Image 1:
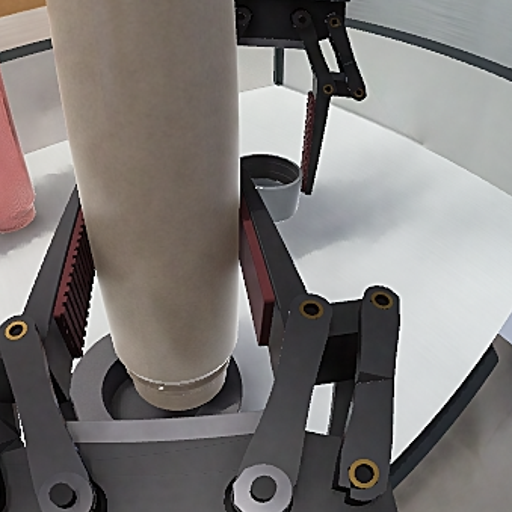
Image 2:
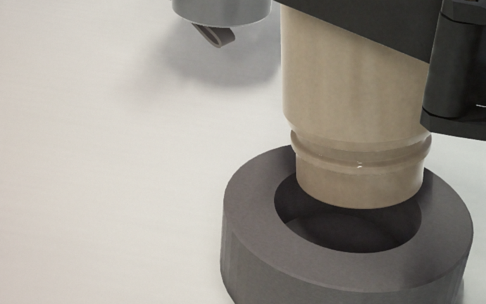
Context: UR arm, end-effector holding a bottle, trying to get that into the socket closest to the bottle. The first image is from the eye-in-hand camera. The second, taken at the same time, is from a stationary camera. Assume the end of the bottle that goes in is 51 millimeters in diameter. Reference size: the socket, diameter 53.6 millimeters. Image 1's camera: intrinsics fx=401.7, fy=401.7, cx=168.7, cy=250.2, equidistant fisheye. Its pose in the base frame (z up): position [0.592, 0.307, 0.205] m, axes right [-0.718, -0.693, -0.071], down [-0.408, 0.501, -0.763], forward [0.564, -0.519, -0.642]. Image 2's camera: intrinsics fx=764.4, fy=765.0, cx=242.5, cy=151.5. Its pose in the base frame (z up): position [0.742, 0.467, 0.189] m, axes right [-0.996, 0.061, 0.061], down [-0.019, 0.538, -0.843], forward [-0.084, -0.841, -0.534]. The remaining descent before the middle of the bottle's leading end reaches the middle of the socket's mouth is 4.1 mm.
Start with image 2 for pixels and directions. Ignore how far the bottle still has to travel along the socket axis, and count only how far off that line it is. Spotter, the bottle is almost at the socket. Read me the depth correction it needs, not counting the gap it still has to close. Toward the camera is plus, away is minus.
+14.3 mm

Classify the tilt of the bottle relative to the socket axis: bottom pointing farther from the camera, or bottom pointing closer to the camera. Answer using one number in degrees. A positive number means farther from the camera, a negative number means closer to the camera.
-3

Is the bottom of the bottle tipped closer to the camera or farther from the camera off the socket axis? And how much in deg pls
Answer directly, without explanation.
3° closer

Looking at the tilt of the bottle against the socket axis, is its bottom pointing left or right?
right

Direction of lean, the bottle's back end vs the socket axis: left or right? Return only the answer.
left
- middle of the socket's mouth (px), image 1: (153, 386)
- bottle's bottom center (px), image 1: (179, 372)
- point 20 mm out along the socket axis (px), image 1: (149, 365)
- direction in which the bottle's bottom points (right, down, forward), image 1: [0.08, 0.83, 0.54]
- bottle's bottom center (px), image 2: (358, 175)
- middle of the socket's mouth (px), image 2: (347, 205)
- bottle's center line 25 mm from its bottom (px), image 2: (361, 116)
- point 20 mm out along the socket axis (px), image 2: (355, 159)
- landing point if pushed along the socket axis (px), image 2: (357, 185)
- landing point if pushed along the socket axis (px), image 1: (179, 377)

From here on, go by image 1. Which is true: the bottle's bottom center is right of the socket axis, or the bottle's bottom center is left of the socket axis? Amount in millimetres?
14.0 mm right

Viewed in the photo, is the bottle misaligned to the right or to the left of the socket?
Right
